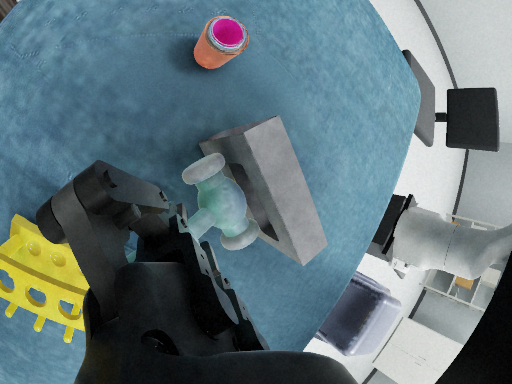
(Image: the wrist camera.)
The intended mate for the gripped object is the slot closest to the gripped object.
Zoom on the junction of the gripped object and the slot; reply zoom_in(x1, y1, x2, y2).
zoom_in(140, 110, 340, 310)
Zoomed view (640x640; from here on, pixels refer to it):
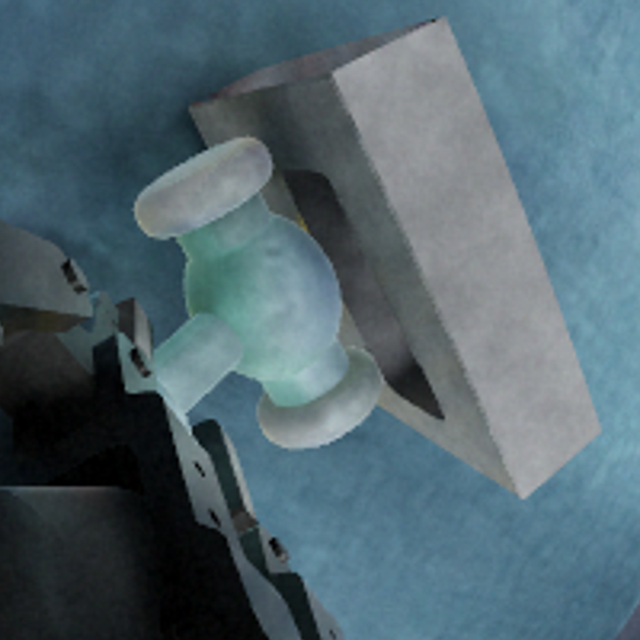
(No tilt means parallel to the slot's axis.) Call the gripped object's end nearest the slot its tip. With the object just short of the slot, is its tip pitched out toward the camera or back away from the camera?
Back away from the camera
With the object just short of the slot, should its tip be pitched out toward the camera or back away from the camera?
Out toward the camera
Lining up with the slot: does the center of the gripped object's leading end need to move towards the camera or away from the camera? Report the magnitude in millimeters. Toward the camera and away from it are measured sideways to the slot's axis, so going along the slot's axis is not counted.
Hard to tell from this view: probably between 7.0 mm towards and 6.0 mm away. I'd look again from closer, or from another side.
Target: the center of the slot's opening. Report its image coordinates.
(363, 297)
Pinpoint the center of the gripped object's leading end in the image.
(307, 257)
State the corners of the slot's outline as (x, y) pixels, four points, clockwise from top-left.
(275, 167), (329, 172), (452, 428), (388, 389)
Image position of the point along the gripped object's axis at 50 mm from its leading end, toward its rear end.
(175, 377)
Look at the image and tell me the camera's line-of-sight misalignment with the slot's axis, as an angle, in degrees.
73.0 deg
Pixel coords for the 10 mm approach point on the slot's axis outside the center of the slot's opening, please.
(332, 318)
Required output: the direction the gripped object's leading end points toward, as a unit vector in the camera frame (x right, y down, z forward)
[0.53, -0.53, 0.66]
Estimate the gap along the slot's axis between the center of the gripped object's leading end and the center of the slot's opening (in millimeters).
6.6 mm
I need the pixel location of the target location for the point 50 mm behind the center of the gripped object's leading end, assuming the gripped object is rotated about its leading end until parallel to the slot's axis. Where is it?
(142, 362)
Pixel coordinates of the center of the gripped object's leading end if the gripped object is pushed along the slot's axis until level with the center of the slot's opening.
(328, 244)
